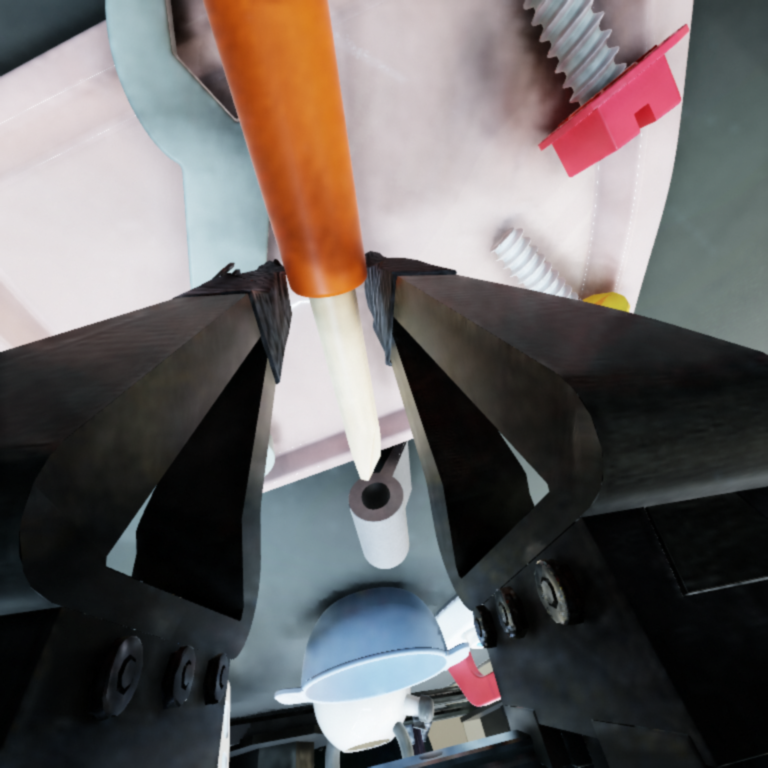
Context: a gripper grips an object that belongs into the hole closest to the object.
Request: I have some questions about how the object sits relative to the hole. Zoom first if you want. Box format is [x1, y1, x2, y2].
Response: [300, 360, 490, 550]
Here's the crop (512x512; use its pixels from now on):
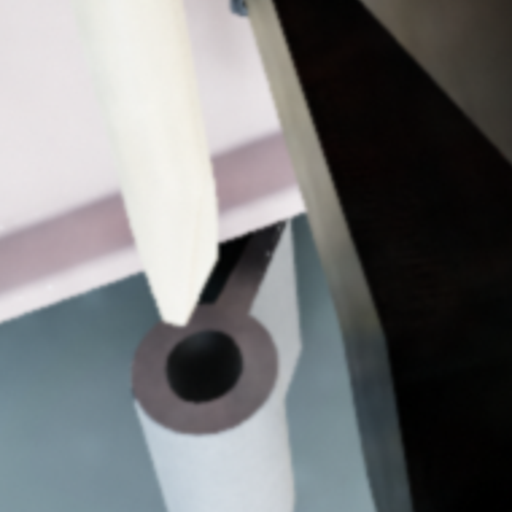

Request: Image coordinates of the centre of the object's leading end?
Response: (191, 289)

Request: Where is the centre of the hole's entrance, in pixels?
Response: (204, 365)

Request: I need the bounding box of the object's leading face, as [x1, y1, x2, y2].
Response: [162, 253, 218, 329]

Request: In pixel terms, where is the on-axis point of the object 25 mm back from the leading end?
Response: (165, 174)

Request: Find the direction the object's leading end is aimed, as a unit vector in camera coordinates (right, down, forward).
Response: [0.11, 0.77, 0.63]

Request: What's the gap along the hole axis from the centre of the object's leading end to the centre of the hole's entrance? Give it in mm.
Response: 24 mm

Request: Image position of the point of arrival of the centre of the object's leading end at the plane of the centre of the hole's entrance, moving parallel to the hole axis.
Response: (209, 378)

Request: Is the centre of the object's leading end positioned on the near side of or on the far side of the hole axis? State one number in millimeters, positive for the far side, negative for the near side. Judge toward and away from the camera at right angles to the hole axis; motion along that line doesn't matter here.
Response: -3

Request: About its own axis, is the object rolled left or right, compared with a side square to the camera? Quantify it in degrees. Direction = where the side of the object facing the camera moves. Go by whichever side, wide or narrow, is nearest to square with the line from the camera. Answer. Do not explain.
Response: 33 degrees left

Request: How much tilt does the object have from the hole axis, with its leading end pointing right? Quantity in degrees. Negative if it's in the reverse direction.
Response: 1
